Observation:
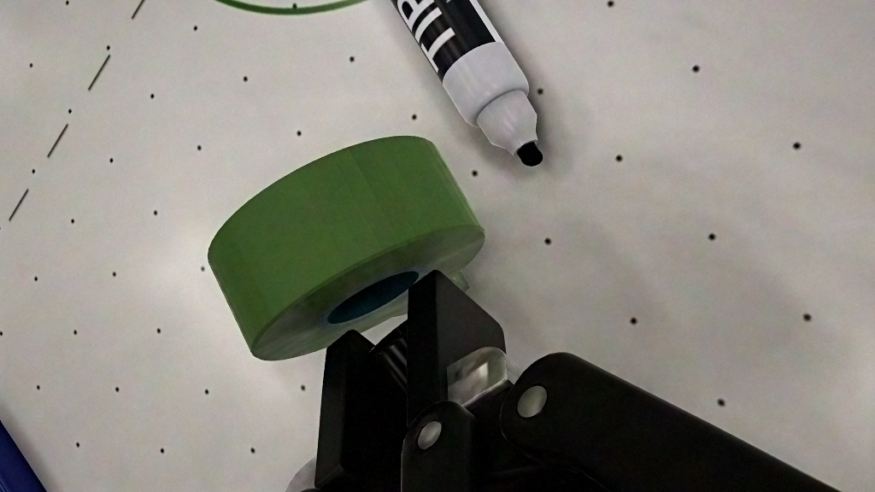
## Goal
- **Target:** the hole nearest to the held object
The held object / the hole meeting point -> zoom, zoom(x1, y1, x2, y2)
zoom(310, 220, 470, 380)
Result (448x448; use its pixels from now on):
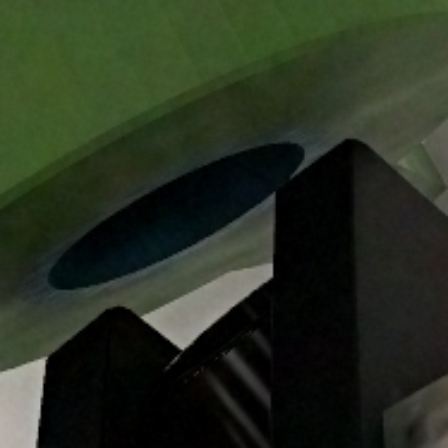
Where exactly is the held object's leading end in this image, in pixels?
(235, 321)
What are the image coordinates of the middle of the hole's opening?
(178, 217)
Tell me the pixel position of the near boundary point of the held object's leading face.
(247, 329)
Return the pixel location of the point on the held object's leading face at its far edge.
(223, 313)
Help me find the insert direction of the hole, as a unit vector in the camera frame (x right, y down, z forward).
[-0.47, -0.84, 0.25]
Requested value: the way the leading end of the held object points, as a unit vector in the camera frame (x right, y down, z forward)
[-0.62, -0.78, -0.07]
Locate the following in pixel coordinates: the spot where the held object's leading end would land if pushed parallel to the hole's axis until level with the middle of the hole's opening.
(180, 216)
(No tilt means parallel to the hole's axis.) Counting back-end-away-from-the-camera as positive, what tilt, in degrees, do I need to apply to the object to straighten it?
-18 degrees
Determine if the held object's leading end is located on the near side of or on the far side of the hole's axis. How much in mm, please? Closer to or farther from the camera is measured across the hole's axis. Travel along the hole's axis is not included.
0 mm
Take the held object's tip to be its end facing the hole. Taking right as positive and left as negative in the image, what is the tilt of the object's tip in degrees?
-11°
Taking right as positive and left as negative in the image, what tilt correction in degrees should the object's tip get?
11°
